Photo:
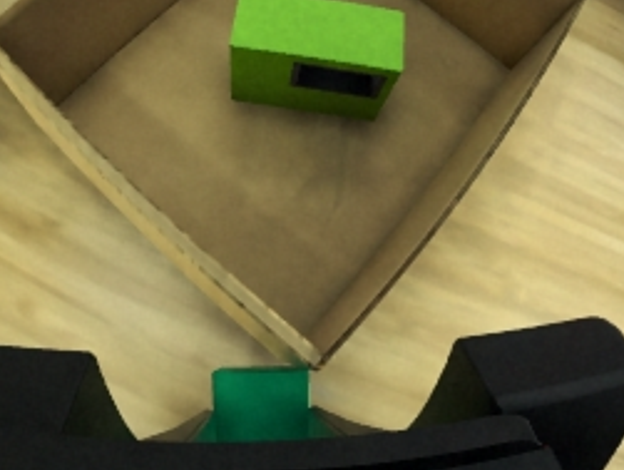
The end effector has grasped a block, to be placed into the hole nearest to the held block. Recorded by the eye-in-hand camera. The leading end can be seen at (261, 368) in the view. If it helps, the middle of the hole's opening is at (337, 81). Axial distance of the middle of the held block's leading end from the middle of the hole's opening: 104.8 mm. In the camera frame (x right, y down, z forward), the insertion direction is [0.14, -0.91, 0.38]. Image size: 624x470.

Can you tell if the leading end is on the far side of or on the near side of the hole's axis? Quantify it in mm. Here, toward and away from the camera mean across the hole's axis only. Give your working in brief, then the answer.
Leading end at (261, 368), hole at (337, 81)
Gap along the axis ≈ 104.8 mm
Pushed straight in, it lands at (302, 67)
Its miss has a component of 10.2 px to the near side
Scale that way ≈ 1.33 px/mm
Offset = 10.2 / 1.33 = 7.7 mm
So: 7.7 mm to the near side

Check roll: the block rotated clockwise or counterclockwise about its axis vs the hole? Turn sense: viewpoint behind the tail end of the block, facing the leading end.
Counterclockwise

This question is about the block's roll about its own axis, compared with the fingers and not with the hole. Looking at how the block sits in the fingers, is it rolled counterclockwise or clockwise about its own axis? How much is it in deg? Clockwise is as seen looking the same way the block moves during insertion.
8° counterclockwise

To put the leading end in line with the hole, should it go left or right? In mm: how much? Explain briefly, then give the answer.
Leading end at (261, 368), hole at (337, 81)
Gap along the axis ≈ 104.8 mm
Pushed straight in, it lands at (302, 67)
Its miss has a component of 36.2 px left
Scale that way ≈ 2.72 px/mm
Offset = 36.2 / 2.72 = 13.3 mm
So: 13.3 mm right

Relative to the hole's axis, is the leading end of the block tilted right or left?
Left

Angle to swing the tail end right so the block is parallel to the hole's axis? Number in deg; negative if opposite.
-9
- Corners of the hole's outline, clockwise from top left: (300, 64), (380, 77), (370, 96), (296, 85)
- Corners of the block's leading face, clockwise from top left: (211, 371), (220, 366), (309, 365), (307, 370)
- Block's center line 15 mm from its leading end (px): (263, 415)
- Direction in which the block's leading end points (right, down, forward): [-0.03, -0.95, 0.32]
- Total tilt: 10°
